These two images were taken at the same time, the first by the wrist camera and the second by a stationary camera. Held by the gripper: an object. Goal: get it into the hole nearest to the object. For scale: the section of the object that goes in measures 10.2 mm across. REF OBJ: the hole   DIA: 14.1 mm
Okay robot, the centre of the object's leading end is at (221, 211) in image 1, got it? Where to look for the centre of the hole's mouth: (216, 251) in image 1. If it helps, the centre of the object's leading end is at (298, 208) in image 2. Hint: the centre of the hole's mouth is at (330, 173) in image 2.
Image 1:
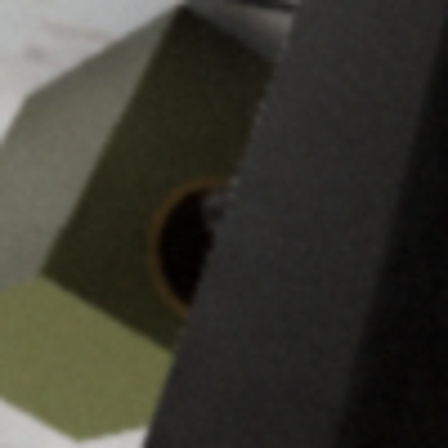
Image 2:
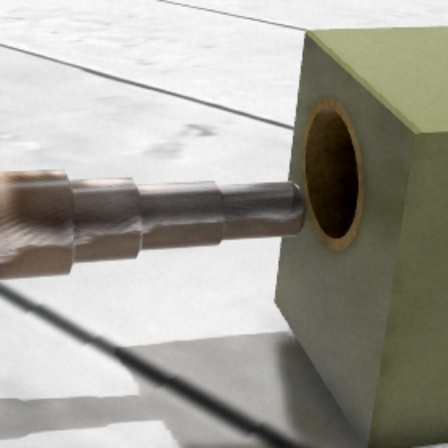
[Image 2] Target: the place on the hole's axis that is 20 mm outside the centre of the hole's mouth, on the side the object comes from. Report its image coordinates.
(151, 184)
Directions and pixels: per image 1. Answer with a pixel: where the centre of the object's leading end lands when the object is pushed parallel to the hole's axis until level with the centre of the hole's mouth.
(202, 219)
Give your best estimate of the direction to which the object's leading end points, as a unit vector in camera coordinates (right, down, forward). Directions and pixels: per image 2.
[0.98, -0.03, 0.21]
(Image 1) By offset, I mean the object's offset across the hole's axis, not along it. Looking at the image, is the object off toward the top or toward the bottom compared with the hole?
It's off toward the top of the image.
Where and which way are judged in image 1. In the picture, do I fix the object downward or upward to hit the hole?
Fix it downward in the picture.
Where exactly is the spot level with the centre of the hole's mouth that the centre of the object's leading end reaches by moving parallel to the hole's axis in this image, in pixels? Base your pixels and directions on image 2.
(339, 205)
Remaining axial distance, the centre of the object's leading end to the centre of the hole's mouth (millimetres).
5 mm
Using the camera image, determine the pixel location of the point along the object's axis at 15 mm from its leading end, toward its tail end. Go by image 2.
(159, 216)
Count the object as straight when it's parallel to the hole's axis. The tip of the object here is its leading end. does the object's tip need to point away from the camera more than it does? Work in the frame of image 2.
yes
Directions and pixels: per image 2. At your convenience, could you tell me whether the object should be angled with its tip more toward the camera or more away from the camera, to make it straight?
Away
